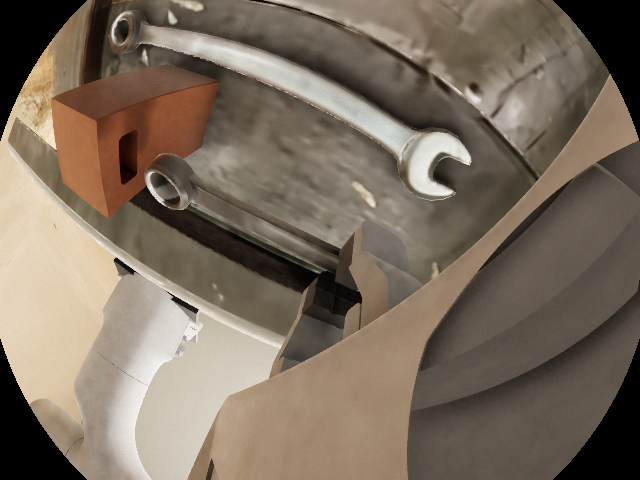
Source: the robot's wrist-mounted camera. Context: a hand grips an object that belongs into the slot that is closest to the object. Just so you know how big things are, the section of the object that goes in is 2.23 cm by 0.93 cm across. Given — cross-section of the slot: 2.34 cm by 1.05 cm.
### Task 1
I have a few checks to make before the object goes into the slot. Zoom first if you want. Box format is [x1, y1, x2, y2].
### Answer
[60, 30, 330, 300]
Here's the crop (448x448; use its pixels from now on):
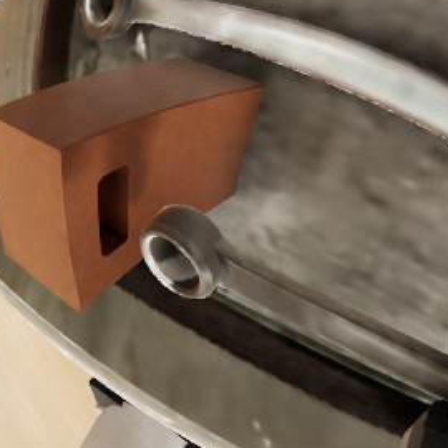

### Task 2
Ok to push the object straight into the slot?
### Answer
Not yet. Turn the object 12 degrees clockwise, as seen from its back end. Then push it straight in.

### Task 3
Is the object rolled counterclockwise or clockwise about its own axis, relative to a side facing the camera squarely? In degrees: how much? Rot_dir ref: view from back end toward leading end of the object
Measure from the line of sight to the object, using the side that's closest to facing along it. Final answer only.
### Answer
33 degrees clockwise

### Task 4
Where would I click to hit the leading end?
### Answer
(149, 235)

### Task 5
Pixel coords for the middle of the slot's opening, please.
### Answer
(113, 212)

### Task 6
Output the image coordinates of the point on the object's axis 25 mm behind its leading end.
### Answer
(230, 278)

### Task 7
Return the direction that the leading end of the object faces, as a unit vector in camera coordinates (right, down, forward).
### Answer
[-0.88, -0.44, -0.19]

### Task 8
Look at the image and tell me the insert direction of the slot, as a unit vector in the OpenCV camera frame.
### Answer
[-0.87, -0.45, -0.19]

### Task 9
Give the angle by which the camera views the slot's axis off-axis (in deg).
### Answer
49

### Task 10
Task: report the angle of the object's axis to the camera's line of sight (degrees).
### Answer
56

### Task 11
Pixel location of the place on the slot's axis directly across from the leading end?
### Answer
(150, 233)

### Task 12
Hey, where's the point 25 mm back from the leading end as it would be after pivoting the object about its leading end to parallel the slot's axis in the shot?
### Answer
(230, 279)

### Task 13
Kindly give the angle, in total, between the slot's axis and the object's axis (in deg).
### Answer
1
